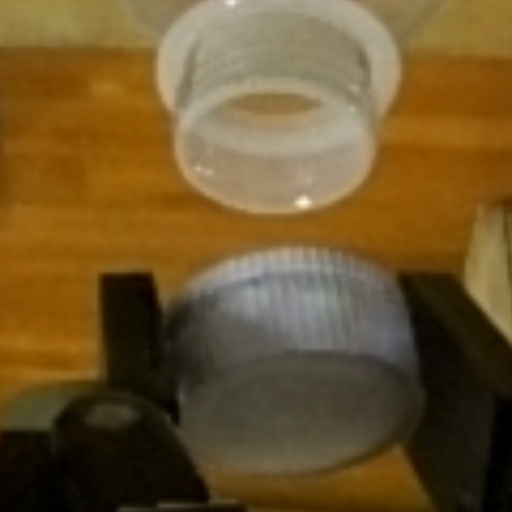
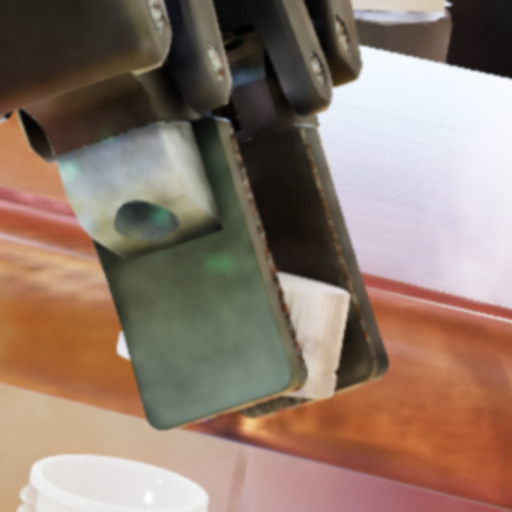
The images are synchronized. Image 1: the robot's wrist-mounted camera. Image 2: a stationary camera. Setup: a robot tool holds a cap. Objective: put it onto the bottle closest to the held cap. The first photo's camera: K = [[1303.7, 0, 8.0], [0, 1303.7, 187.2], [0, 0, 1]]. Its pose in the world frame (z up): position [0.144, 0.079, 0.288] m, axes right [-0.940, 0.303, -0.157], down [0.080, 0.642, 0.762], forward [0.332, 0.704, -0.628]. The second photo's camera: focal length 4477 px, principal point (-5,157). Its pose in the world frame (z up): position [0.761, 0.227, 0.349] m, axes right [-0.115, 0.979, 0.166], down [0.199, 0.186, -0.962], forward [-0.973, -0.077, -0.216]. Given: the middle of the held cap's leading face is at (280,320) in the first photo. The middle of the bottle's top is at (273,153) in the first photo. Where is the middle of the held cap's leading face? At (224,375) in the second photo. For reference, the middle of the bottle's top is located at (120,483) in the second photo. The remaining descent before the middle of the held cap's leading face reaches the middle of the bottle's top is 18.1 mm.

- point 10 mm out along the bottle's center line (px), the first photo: (270,213)
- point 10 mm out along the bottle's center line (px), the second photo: (133,414)
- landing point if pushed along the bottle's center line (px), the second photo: (200,499)
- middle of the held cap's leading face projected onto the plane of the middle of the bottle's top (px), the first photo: (283,209)
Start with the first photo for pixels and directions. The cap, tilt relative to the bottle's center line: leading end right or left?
left
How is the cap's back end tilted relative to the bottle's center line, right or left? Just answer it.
right
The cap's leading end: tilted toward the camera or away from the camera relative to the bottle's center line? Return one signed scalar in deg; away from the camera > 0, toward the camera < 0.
1
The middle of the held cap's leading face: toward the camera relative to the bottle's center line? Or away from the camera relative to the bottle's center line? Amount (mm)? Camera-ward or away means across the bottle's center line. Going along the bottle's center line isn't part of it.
away, 11 mm
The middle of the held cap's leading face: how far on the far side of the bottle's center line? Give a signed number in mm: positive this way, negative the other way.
11
